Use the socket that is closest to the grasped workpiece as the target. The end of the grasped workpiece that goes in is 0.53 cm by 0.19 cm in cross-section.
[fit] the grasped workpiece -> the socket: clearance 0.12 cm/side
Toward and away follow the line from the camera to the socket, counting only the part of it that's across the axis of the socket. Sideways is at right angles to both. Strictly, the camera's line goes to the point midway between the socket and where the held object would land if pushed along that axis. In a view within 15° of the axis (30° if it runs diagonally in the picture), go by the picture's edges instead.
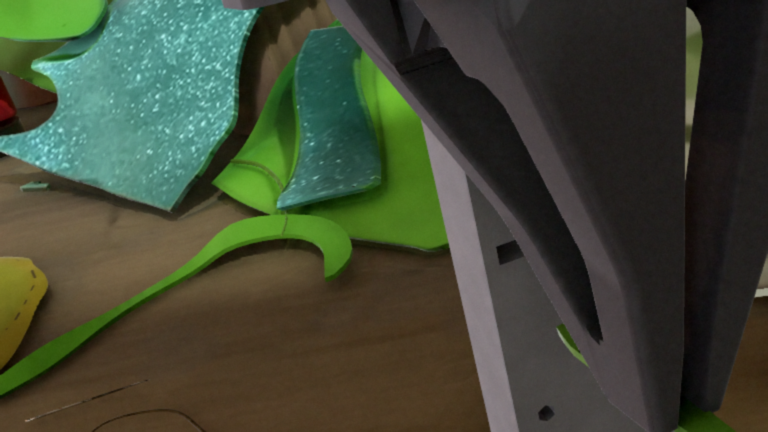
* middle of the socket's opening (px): (515, 249)
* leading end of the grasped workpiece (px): (562, 328)
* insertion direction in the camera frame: [-0.29, -0.36, 0.89]
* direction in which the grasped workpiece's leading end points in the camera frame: [-0.36, -0.24, 0.90]
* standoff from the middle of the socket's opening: 0.0223 m
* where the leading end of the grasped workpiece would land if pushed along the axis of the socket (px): (510, 275)

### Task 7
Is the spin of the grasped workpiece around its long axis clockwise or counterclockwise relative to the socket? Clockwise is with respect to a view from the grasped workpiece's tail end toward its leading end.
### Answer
counterclockwise

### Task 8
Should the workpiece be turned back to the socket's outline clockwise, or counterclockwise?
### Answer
clockwise

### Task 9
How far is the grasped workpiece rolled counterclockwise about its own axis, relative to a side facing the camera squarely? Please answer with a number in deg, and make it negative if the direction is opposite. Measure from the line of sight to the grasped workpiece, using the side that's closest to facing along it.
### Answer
-32

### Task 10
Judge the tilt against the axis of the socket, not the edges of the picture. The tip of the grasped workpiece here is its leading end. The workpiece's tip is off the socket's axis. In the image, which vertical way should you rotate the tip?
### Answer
Up
